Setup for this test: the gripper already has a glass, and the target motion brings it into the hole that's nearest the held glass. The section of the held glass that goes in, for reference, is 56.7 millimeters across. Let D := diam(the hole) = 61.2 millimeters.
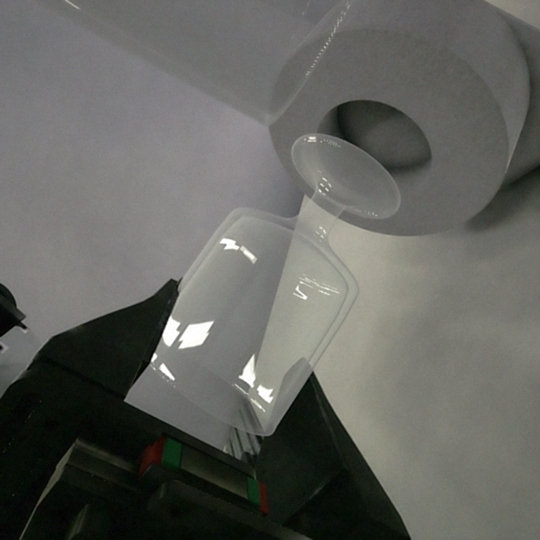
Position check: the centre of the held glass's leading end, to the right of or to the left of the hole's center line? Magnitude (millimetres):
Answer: left, 4.6 mm

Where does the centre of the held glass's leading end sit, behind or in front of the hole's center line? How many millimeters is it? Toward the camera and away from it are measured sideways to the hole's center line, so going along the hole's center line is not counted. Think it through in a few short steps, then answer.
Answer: Leading end at (346, 175), hole at (369, 155)
Gap along the axis ≈ 26.2 mm
Pushed straight in, it lands at (368, 140)
Its miss has a component of 12.1 px toward the viewer
Scale that way ≈ 1.56 px/mm
Offset = 12.1 / 1.56 = 7.8 mm
So: in front, 7.8 mm

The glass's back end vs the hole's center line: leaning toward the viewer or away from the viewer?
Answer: away

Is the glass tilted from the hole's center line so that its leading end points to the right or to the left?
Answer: right
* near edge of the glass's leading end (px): (361, 147)
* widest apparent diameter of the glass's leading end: 122 px
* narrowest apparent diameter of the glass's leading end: 55 px
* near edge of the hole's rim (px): (398, 109)
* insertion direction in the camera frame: [0.50, -0.77, 0.40]
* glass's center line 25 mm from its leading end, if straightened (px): (322, 213)
